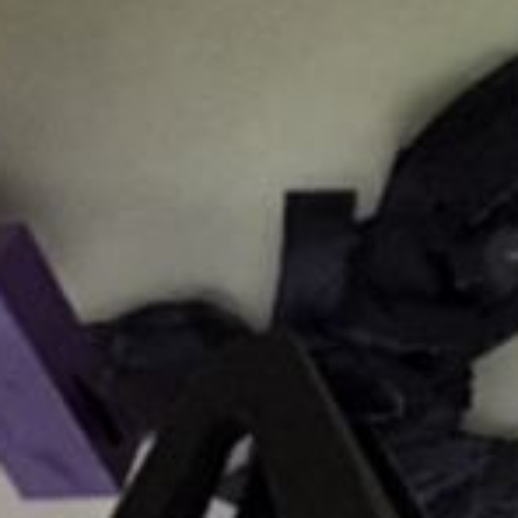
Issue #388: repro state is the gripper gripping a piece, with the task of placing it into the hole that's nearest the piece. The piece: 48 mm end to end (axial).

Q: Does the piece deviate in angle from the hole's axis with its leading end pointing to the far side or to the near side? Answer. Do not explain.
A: Far side
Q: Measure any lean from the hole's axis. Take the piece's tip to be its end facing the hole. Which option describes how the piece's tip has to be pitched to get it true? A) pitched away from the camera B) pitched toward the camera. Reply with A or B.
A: B
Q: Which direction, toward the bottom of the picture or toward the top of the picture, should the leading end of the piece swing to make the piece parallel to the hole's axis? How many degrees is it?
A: 0°
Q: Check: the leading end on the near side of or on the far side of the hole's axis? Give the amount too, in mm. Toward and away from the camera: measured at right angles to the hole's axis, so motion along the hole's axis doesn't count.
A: 0.5 mm to the far side
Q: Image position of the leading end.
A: (115, 406)
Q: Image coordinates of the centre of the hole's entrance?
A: (98, 408)
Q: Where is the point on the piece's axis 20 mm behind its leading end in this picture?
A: (217, 398)
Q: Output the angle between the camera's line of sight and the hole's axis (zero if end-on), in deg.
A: 59
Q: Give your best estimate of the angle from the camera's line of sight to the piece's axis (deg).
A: 50
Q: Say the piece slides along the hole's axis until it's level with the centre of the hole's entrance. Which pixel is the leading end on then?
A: (99, 407)
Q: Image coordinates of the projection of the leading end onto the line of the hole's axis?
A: (113, 406)
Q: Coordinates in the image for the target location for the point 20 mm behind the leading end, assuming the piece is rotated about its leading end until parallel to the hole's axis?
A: (228, 396)
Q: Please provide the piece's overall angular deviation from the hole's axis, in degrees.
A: 10
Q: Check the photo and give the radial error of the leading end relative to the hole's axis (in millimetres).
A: 0.5
